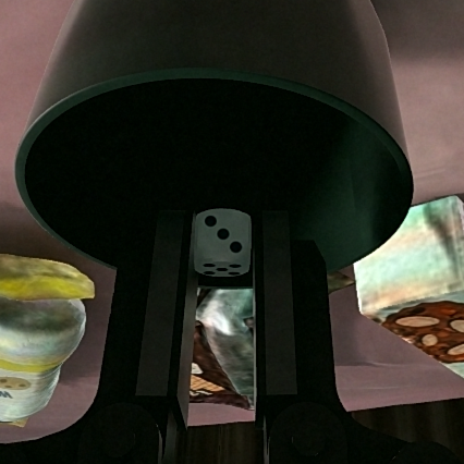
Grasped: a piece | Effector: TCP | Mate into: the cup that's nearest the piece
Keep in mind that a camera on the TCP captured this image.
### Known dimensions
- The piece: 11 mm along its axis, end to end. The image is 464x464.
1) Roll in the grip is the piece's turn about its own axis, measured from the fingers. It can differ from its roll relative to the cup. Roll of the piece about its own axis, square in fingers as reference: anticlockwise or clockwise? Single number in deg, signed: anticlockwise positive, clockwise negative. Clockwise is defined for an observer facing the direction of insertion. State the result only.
-3
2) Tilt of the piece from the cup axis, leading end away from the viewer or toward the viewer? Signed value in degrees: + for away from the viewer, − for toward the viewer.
-10
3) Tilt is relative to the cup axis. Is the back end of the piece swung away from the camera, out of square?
Yes
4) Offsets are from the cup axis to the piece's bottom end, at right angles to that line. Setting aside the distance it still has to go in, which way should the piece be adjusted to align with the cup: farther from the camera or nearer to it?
Nearer
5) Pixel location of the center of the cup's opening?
(218, 207)
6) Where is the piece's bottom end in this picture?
(223, 217)
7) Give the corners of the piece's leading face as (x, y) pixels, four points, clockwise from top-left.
(195, 206), (251, 208), (248, 227), (197, 226)
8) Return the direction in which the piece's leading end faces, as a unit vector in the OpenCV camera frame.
[-0.01, -0.92, 0.40]
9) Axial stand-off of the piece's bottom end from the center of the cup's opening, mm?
1.8 mm
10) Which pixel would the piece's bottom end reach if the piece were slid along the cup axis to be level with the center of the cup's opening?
(223, 210)
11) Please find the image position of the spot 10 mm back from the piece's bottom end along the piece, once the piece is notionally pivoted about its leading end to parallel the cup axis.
(220, 262)
